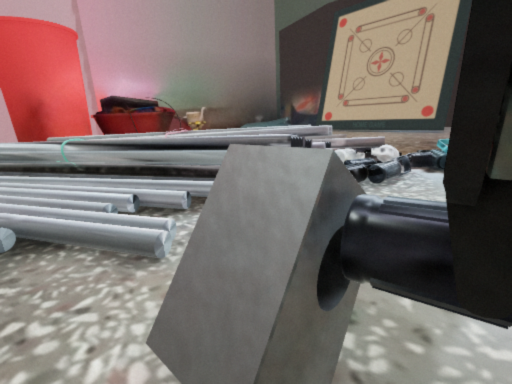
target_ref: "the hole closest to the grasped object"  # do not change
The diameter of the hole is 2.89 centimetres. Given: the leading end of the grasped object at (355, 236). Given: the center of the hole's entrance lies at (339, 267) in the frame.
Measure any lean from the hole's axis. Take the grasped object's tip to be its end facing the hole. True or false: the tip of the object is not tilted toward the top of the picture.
True

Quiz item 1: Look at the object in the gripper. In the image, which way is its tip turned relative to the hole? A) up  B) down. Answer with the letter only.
B

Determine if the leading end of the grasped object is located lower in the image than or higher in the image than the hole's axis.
higher

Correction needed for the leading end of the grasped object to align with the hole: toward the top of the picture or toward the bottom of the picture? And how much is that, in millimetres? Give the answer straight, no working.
11.3 mm down

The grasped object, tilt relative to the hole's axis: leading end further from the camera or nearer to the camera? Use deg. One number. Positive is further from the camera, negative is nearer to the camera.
-4

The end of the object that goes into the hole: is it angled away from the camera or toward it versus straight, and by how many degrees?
Toward the camera, 4°
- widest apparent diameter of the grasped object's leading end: 87 px
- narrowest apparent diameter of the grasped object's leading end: 25 px
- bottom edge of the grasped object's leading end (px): (347, 279)
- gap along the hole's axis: 3.3 mm
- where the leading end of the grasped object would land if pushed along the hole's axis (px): (345, 233)
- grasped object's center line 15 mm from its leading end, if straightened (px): (407, 250)
